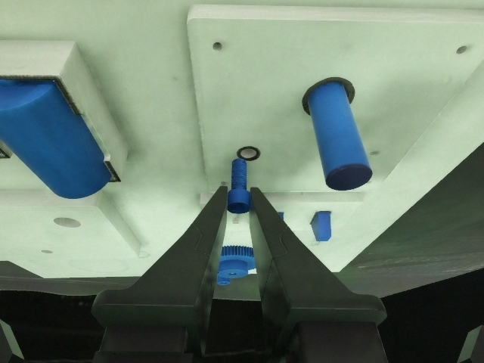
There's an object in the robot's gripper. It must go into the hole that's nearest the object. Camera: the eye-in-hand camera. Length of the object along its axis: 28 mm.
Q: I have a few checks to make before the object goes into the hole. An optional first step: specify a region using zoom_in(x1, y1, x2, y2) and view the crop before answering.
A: zoom_in(200, 140, 300, 240)
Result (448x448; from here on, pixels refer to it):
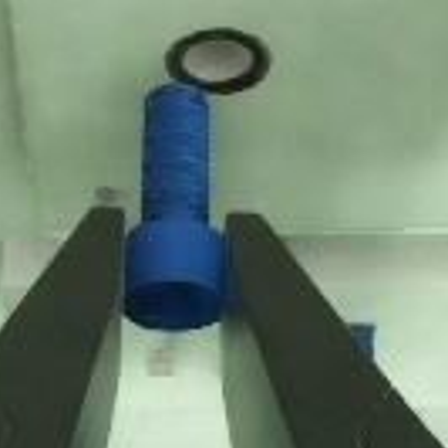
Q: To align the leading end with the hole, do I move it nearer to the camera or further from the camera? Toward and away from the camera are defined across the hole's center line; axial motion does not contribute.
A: Nearer
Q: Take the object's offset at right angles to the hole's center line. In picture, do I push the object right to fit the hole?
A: Yes
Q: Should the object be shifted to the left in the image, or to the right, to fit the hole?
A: It should be shifted to the right.
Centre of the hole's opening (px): x=217, y=63
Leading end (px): x=176, y=103
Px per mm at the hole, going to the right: 8.3
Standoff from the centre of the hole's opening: 2.7 mm
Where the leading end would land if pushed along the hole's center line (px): x=175, y=84
